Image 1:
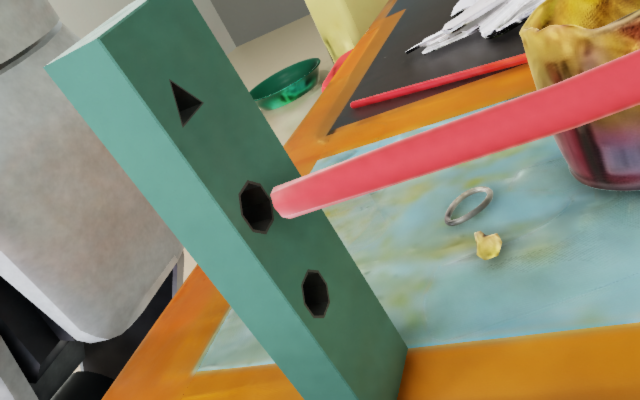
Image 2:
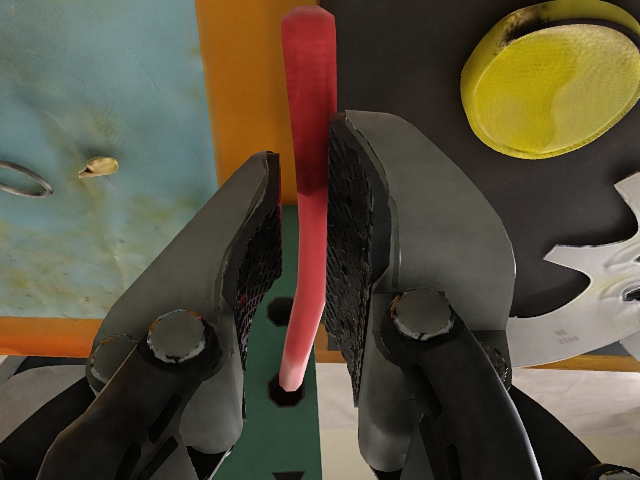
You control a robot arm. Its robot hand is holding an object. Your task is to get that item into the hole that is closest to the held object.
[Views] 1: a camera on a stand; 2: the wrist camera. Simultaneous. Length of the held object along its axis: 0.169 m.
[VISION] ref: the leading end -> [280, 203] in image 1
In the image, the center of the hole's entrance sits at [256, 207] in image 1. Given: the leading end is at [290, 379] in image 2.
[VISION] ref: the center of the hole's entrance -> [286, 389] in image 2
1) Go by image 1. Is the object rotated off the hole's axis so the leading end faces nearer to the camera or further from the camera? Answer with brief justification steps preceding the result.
Leading end at [280, 203]
50 mm back along its center line: [446, 137]
If it were straight, that would be at [455, 156]
The difference has a component of 3.1 px nearer to the camera
At about 1.3 px/mm, that's 3.1 / 1.3 = 2.4 mm
Its rear end leans asin(2.4 / 50) = 3° that way, so its leading end points further from the camera
Answer: Further
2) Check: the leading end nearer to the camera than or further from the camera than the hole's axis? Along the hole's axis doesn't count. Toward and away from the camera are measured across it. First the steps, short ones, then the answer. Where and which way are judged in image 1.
Image 1: leading end at [280, 203], hole at [256, 207]
Image 2: leading end at [290, 379], hole at [286, 389]
Let g be the gap along the axis, d the offset away from image 1's camera, and s the offset downward in image 1
s ≈ 0.7 mm
In image 1 it looks 6.4 mm out along the axis: 0.81 g + 0.58 d = 6.4
In image 2 it looks 1.5 mm across the axis (right is positive): -0.88 d + 0.47 s = 1.5
Solving: g = 8.9 mm, d = -1.3 mm
Answer: Nearer
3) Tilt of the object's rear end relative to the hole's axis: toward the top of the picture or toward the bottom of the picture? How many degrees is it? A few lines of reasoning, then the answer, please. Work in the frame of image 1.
Leading end at [280, 203]
50 mm back along its center line: [446, 137]
If it were straight, that would be at [455, 156]
The difference has a component of 20.0 px toward the top of the picture
At about 4.38 px/mm, that's 20.0 / 4.38 = 4.6 mm
Its rear end leans asin(4.6 / 50) = 5° that way, so its leading end points toward the bottom of the picture
Answer: Up, 5°
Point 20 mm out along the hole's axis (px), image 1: [316, 191]
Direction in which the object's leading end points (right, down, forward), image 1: [-0.79, 0.30, 0.54]
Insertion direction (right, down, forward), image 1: [-0.84, 0.22, 0.50]
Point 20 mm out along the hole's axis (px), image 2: [286, 367]
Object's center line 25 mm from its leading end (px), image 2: [291, 356]
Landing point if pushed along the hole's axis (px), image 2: [290, 389]
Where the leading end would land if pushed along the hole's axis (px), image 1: [254, 210]
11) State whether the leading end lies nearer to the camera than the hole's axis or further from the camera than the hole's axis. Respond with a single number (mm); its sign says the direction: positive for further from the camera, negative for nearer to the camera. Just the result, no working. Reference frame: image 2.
0.0
